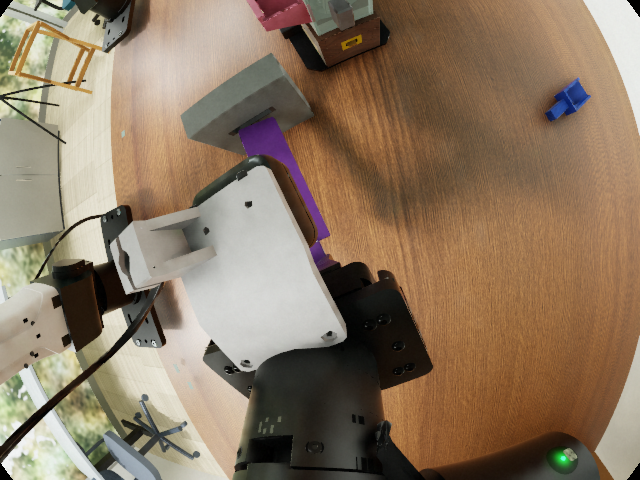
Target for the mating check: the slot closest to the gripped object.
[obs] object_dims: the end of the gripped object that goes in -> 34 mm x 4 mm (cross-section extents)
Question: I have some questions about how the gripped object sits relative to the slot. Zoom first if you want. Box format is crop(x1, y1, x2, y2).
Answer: crop(200, 80, 300, 180)
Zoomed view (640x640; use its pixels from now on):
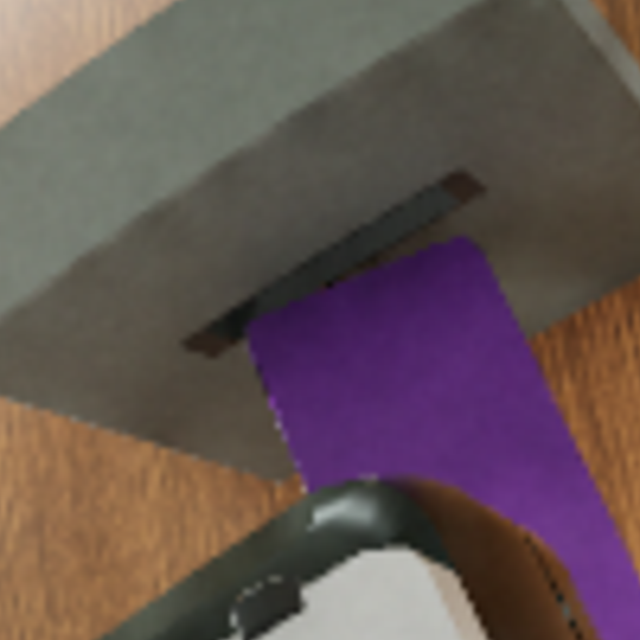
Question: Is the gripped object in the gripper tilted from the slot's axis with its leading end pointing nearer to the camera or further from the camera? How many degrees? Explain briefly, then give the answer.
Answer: If it were straight, the gripped object would be seen about 64° from end-on
It's seen about 57° from end-on
Its rear end leans 64 - 57 = 7° nearer to the camera, so its leading end points further from the camera
Answer: 7° further
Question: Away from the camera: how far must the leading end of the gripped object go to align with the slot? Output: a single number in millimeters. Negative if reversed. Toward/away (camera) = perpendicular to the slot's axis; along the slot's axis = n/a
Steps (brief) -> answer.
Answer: Leading end at (355, 278), slot at (330, 265)
Gap along the axis ≈ 3.5 mm
Pushed straight in, it lands at (346, 258)
Its miss has a component of 0.3 px further from the camera
Scale that way ≈ 3.18 px/mm
Offset = 0.3 / 3.18 = 0.1 mm
Answer: -0.1
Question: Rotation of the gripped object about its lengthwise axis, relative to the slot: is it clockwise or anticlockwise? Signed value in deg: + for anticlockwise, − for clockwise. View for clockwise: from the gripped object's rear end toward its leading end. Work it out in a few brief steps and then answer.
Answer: Across its leading end, its midline runs from (245, 325) to (466, 234)
Matched to the slot, that would run from (260, 342) to (456, 215)
So it's rolled about 20° clockwise
Answer: -20
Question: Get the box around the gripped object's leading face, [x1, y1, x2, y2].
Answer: [243, 230, 467, 329]
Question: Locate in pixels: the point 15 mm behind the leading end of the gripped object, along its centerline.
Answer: (393, 363)
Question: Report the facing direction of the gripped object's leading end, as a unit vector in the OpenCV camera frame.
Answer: [-0.42, -0.90, 0.08]
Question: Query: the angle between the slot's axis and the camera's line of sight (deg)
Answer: 63
